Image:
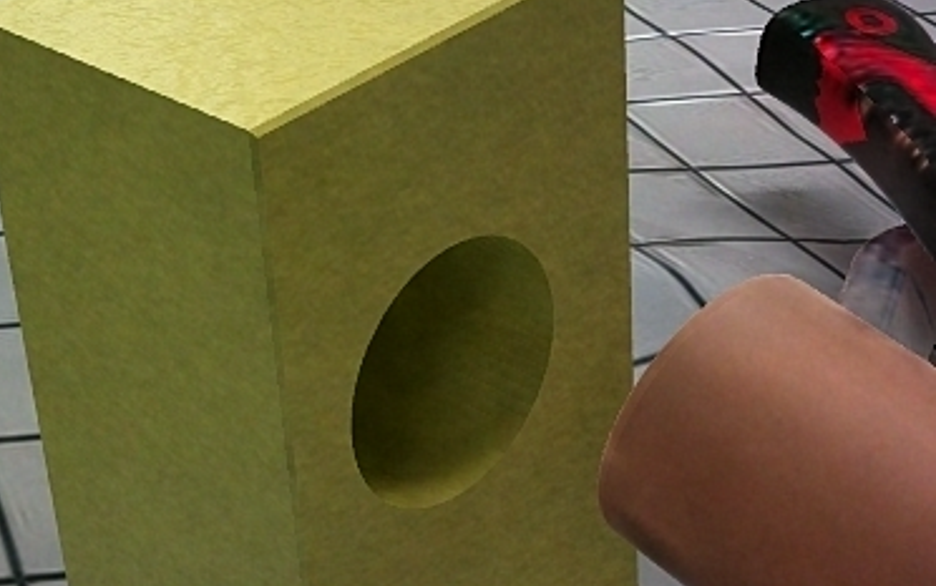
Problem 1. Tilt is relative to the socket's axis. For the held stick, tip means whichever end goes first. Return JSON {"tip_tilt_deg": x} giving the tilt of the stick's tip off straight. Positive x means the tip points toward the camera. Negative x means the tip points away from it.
{"tip_tilt_deg": 7}
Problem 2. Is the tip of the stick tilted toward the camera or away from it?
toward
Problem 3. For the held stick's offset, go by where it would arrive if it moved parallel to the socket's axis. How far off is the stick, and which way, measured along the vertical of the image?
7.3 mm toward the top
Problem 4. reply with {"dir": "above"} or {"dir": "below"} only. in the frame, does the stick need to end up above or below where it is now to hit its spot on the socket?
{"dir": "below"}
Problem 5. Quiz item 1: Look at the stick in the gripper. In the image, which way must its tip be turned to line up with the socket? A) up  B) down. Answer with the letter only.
B
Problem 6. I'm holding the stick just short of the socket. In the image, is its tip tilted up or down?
Up
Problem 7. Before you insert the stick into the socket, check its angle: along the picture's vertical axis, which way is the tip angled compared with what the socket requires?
Up
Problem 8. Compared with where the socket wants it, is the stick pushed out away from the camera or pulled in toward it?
Pulled in
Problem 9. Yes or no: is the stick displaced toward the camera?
Yes
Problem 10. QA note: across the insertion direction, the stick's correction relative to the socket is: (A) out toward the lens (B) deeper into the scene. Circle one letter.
B
